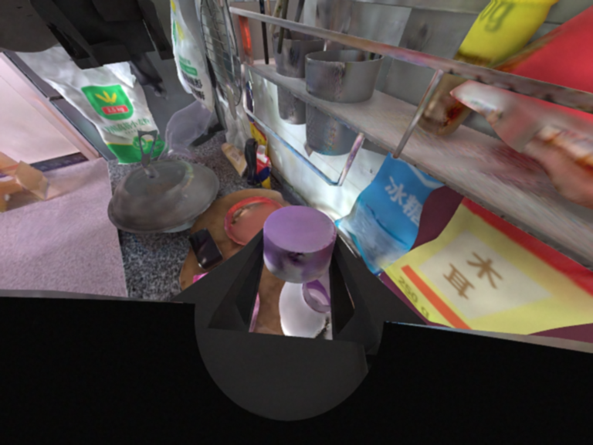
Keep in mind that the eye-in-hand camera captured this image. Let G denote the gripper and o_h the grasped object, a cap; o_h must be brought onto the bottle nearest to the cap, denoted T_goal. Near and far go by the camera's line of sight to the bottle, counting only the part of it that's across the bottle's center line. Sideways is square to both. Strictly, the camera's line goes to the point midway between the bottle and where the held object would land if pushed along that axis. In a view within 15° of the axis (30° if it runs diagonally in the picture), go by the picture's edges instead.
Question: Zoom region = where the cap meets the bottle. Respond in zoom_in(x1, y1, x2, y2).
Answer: zoom_in(230, 190, 390, 350)
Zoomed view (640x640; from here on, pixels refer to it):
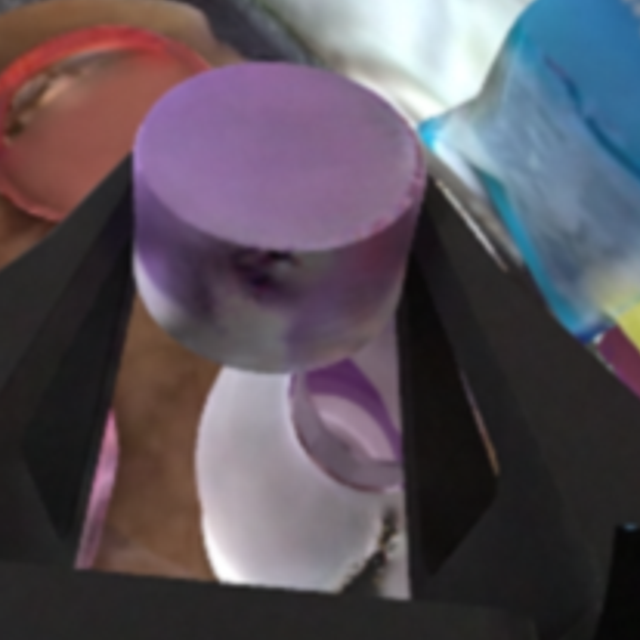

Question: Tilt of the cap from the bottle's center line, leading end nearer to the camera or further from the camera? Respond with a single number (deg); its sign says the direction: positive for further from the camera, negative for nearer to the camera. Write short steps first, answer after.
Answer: If it were straight, the cap would be seen about 26° from end-on
It's seen about 41° from end-on
Its tail end leans 41 - 26 = 15° further from the camera, so its leading end points nearer to the camera
Answer: -15

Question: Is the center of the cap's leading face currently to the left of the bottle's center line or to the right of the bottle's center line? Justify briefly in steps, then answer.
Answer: Leading end at (269, 255), bottle at (387, 372)
Gap along the axis ≈ 50.9 mm
Pushed straight on, it lands at (260, 346)
Its miss has a component of 129.3 px to the left
Scale that way ≈ 4.22 px/mm
Offset = 129.3 / 4.22 = 30.6 mm
Answer: left
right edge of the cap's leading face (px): (399, 297)
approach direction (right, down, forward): [-0.04, 0.58, 0.81]
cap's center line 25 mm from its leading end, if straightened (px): (276, 184)
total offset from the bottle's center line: 31.2 mm
